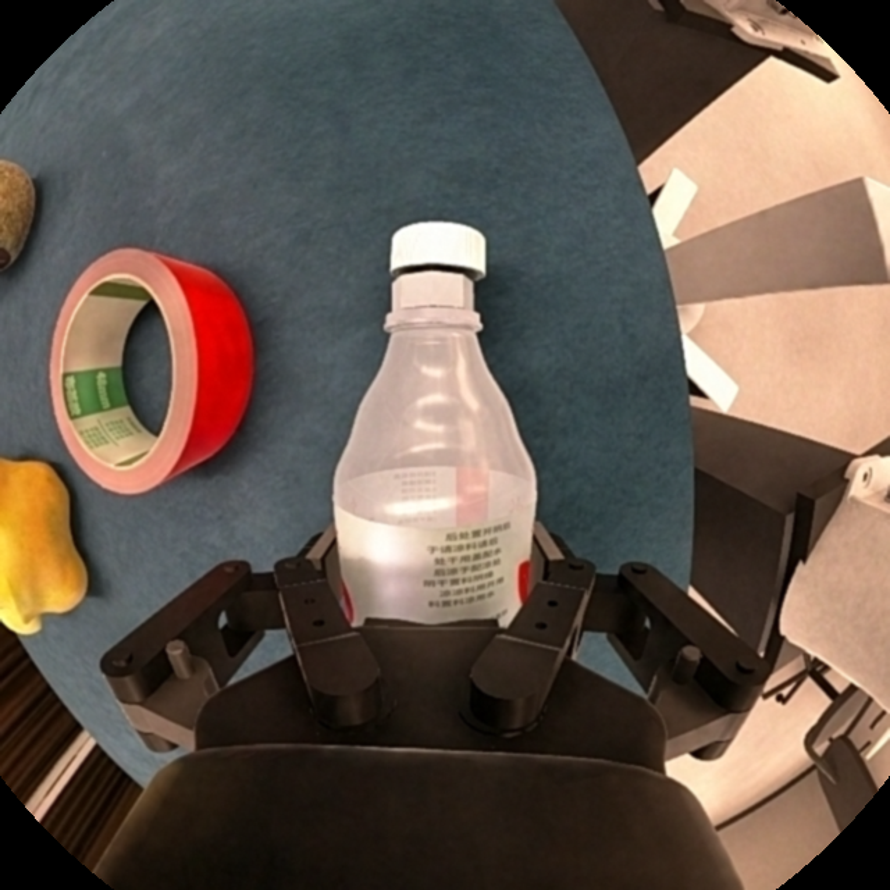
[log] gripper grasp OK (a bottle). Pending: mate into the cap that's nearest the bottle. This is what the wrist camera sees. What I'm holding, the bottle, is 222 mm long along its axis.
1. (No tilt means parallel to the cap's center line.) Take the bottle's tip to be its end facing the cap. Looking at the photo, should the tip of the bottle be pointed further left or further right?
It should be pointed further right.
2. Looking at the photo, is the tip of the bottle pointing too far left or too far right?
It's pointing too far left.
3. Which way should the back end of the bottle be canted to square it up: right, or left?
It should be canted left.
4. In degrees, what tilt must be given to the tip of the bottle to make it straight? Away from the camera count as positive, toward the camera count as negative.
-4°
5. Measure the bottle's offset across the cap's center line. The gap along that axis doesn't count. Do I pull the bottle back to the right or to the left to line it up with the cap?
right
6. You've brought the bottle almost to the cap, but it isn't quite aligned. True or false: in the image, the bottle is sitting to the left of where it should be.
True
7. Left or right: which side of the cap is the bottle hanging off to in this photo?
left
